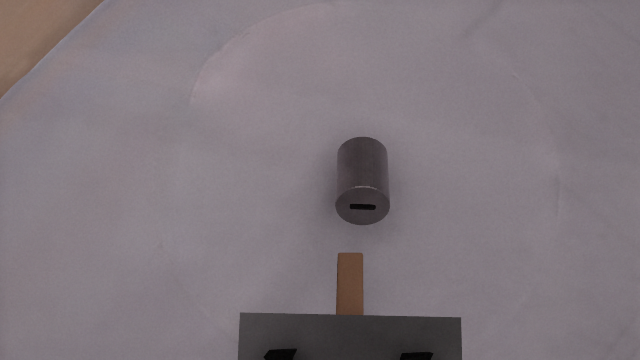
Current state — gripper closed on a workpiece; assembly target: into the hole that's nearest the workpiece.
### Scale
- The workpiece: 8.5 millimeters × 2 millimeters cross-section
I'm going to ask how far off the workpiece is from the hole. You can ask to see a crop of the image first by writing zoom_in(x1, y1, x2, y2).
zoom_in(270, 160, 460, 350)
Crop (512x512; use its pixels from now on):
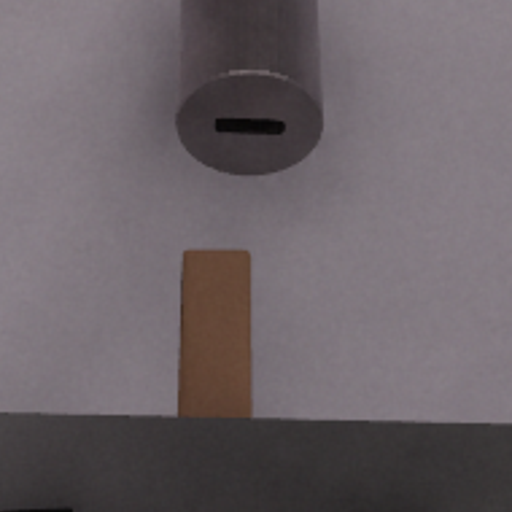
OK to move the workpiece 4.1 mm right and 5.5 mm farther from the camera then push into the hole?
No. That move goes the wrong way. Roll the workpiece 3 degrees clockwise, as seen from its tail end. Shift the workpiece 4.1 mm right and 5.5 mm closer to the camera. Then guide it straight in.
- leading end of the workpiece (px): (216, 251)
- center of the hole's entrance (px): (249, 126)
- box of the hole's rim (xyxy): [213, 117, 285, 134]
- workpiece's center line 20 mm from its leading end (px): (215, 386)
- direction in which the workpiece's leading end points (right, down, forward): [0.04, -0.69, 0.72]
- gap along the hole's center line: 16.4 mm
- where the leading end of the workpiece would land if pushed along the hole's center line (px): (217, 155)
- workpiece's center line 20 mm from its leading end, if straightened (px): (215, 385)
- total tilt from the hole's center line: 1 degree
